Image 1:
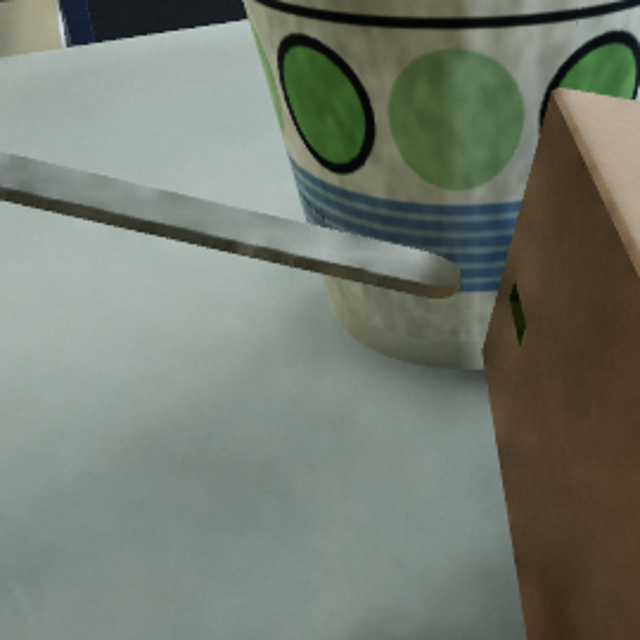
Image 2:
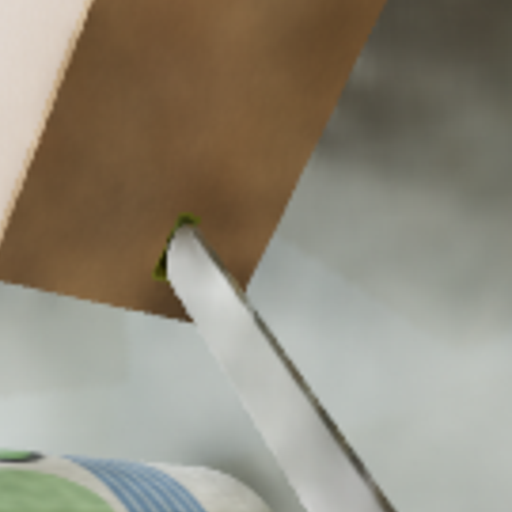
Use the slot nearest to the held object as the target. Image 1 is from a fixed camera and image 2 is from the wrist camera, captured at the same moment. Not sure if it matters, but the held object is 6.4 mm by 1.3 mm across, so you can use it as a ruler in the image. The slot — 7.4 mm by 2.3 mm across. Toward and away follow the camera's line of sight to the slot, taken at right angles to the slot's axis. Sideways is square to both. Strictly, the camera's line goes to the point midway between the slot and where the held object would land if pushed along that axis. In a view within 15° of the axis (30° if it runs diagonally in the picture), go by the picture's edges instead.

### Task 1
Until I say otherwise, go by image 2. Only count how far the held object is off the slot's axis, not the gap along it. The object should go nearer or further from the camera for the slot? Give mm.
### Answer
Further, 5 mm.
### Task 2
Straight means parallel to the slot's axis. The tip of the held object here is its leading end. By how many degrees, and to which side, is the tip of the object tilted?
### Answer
5° to the right
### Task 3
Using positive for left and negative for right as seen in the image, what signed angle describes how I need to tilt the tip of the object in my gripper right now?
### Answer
5°
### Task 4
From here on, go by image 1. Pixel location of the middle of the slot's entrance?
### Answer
(517, 312)
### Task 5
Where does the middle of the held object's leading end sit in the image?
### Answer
(460, 281)
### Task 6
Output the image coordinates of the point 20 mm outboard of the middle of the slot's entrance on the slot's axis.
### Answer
(295, 283)
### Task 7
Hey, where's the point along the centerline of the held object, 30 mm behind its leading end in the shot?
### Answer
(99, 197)
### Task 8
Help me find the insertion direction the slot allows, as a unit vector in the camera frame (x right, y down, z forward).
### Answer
[0.98, 0.14, 0.16]
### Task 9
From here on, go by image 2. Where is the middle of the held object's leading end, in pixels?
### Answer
(176, 242)
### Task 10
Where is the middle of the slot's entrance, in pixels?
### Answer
(175, 247)
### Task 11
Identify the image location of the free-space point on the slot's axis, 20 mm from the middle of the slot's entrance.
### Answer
(256, 336)
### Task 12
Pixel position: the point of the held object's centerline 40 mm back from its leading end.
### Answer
(340, 496)
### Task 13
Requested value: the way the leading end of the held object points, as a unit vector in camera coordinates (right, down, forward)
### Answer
[-0.47, -0.59, 0.66]
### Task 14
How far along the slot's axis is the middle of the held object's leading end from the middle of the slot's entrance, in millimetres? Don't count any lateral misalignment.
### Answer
6 mm
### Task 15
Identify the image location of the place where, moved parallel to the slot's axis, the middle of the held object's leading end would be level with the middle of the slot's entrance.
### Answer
(152, 216)
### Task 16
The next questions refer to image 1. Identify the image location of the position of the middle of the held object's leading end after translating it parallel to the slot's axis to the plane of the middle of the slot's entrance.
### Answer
(532, 291)
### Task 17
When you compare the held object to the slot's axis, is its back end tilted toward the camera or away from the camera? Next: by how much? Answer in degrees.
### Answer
away, 1°
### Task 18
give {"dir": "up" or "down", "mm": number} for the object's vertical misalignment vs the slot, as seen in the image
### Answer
{"dir": "up", "mm": 2}
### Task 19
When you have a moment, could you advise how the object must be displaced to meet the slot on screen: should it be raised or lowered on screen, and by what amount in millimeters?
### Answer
Lowered, 2 mm
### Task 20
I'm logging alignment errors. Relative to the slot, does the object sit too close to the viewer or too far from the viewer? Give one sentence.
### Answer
It sits too close to the viewer.
